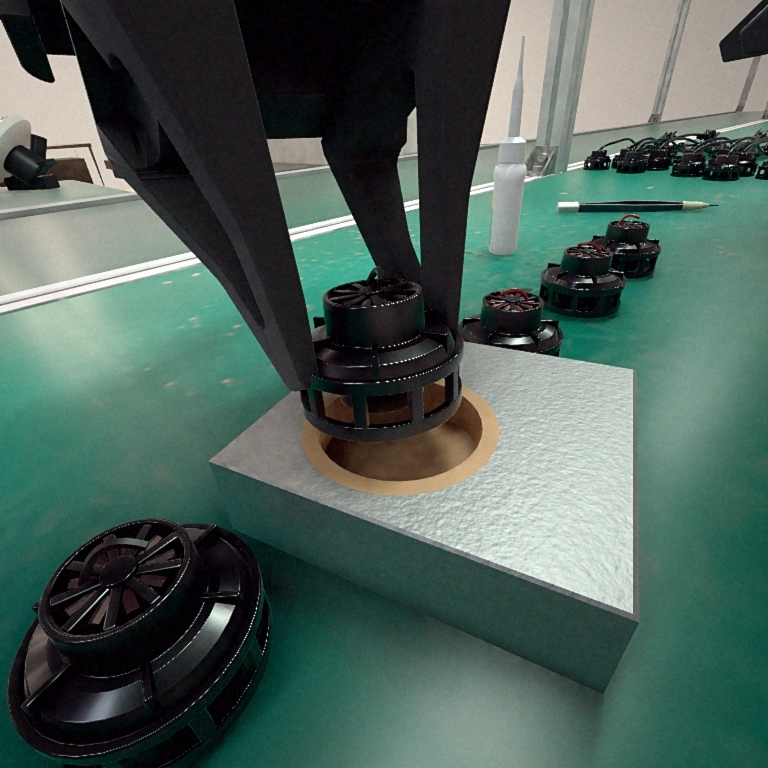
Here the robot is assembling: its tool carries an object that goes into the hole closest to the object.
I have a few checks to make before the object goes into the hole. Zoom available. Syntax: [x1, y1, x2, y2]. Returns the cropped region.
[150, 240, 540, 630]
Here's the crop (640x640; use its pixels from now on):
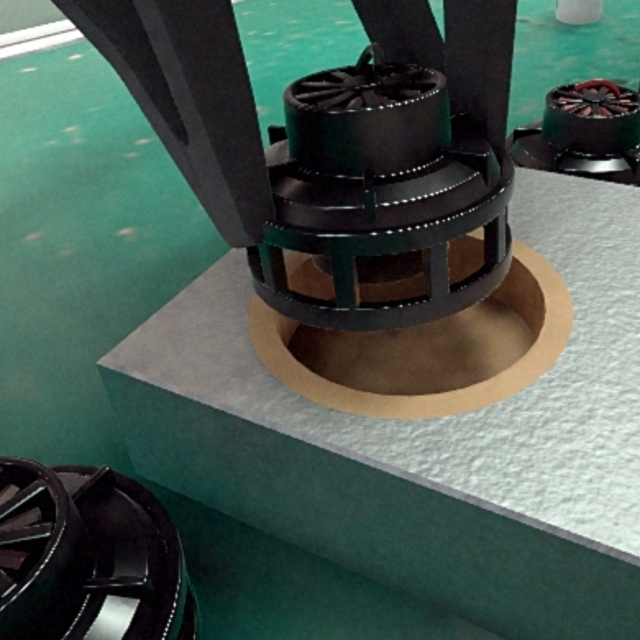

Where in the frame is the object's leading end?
(380, 255)

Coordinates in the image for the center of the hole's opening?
(408, 298)

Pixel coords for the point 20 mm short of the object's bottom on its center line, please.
(368, 127)

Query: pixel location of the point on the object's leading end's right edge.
(510, 246)

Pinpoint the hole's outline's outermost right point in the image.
(543, 292)

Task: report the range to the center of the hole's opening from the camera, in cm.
10.2 cm

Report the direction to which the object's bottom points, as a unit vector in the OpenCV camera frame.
[0.08, 0.88, 0.47]

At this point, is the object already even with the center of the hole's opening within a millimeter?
No

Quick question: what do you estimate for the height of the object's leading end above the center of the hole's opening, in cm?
0.5

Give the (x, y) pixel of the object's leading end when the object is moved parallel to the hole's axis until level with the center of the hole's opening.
(381, 280)

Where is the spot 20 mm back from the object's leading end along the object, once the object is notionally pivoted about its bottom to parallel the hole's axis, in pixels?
(372, 131)

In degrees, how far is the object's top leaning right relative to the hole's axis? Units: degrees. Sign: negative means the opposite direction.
-2

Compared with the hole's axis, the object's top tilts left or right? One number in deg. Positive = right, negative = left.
-2

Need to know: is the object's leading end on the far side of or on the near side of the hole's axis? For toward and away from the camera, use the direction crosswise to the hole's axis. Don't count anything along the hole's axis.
Far side

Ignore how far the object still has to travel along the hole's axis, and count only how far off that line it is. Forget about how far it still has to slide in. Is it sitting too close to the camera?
No

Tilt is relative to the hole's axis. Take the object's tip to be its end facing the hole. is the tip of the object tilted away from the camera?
no
